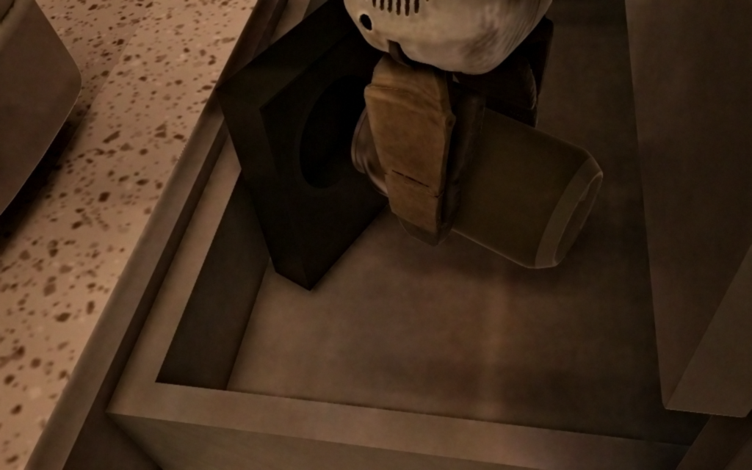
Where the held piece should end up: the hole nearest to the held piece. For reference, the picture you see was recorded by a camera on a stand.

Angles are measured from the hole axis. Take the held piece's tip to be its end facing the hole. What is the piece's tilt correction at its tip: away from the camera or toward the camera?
The tip needs 2° away from the camera.

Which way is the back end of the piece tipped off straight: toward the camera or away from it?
The back end is tipped away from the camera.

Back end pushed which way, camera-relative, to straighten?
Toward the camera.

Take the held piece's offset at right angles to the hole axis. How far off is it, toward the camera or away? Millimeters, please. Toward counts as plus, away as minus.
+1.9 mm

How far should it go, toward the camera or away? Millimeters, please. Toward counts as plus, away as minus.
-1.9 mm

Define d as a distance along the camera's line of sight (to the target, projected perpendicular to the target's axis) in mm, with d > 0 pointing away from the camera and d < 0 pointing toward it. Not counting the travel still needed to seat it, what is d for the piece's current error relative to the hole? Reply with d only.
-1.9

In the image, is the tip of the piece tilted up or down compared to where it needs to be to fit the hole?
up

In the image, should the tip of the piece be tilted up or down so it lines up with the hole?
down

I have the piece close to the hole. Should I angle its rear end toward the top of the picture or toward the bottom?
Top

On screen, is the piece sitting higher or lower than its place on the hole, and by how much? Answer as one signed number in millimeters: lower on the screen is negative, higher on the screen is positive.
+11.9 mm

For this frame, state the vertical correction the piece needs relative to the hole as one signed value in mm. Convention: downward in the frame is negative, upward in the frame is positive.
-11.9 mm

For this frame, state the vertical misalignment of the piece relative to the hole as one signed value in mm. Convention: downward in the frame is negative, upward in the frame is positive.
+11.9 mm
